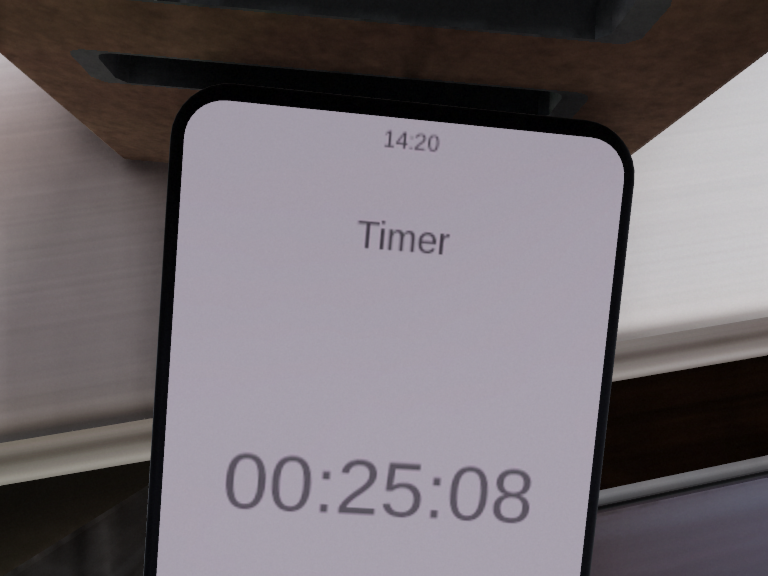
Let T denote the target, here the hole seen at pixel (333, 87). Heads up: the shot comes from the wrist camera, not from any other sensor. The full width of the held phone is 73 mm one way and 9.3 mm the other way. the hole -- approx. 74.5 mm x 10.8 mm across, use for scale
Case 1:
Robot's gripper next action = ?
Swing the held phone's tail end 11° toward the viewer, pivoting on its leading end. Turn it 3° anticlockwise, as seen from its tail end. Move the held phone 12.9 mm to the left and 4.0 mm away from the viewer. Then push it straight in.
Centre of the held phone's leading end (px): (411, 106)
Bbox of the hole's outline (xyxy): [93, 51, 565, 118]
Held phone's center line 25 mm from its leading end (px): (397, 262)
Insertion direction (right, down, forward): [0.07, -0.99, 0.12]
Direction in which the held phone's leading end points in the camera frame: [0.09, -0.99, -0.07]
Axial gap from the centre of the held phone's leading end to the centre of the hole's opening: 3.7 mm
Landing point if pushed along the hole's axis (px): (413, 83)
